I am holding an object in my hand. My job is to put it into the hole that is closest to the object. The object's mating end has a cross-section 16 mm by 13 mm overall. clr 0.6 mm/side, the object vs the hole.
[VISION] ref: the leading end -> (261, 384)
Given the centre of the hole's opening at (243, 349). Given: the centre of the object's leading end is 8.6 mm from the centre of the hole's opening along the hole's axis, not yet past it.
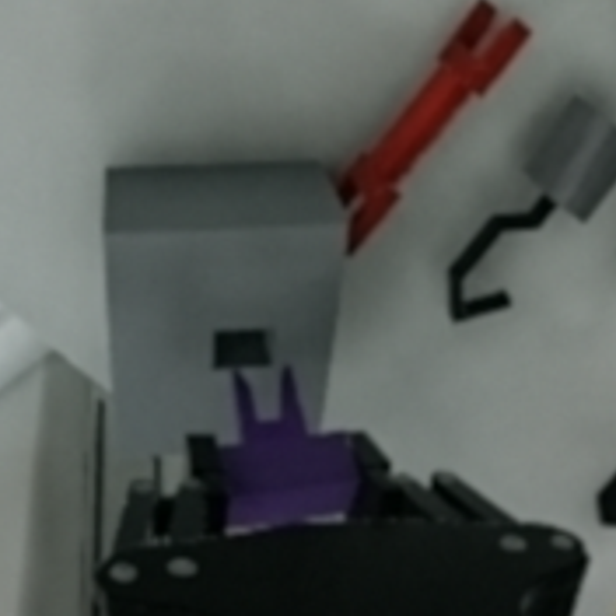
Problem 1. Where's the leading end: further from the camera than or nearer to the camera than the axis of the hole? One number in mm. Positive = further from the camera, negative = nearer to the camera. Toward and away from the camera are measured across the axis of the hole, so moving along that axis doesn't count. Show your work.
Leading end at (261, 384), hole at (243, 349)
Gap along the axis ≈ 8.6 mm
Pushed straight in, it lands at (257, 364)
Its miss has a component of 18.4 px further from the camera
Scale that way ≈ 2.68 px/mm
Offset = 18.4 / 2.68 = 6.9 mm
So: +6.9

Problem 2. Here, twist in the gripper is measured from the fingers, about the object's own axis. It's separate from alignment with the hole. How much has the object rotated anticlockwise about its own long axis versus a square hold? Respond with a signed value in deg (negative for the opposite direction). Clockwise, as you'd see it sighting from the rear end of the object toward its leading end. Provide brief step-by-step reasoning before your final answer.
Across its leading end, its midline runs from (232, 388) to (290, 381)
Square in the fingers, that would run from (232, 384) to (290, 384)
So it's rolled about 9° anticlockwise
So: +9

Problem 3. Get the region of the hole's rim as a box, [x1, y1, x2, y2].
[211, 327, 276, 370]

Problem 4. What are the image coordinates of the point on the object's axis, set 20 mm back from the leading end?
(272, 436)
